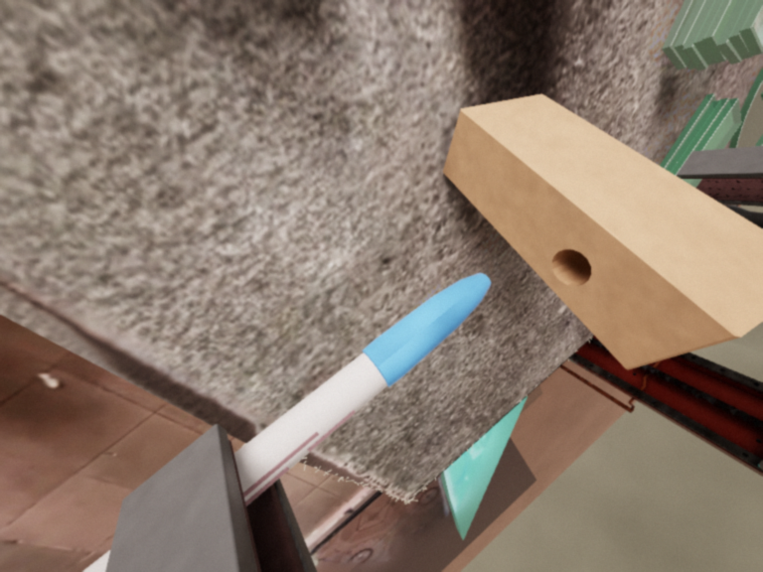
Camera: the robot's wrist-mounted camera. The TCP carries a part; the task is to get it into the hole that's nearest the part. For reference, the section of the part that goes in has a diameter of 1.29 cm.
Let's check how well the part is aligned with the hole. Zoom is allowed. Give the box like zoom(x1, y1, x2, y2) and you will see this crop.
zoom(330, 60, 650, 380)
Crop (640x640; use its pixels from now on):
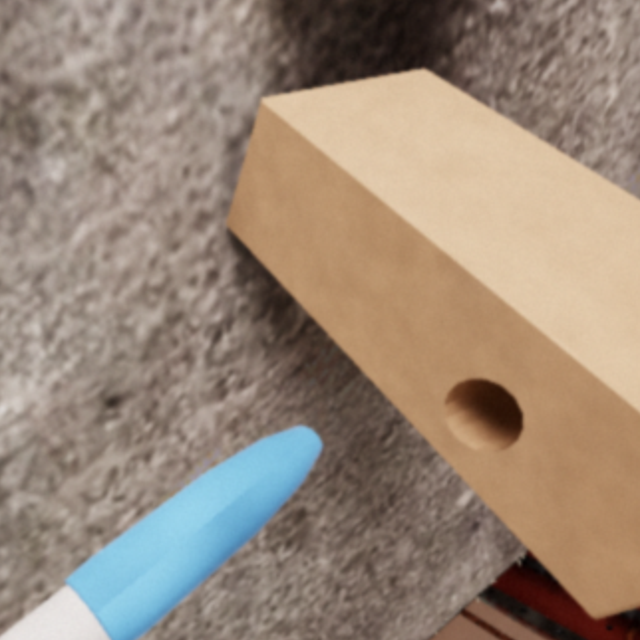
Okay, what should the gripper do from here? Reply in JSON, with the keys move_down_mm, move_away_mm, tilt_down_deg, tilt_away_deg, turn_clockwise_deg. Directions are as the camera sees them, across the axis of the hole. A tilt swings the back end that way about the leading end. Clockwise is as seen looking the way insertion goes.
{"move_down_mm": 8.4, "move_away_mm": -0.4, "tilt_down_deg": -14, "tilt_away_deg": 0, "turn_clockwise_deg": 0}
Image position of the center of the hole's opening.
(480,415)
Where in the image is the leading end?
(311,436)
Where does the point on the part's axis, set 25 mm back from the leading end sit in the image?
(207,521)
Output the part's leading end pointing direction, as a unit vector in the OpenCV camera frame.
[0.78, -0.55, 0.31]
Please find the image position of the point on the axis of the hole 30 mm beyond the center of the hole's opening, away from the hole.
(357,471)
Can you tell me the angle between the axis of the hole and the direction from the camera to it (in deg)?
40
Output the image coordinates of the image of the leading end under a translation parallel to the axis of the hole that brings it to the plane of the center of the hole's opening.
(456,377)
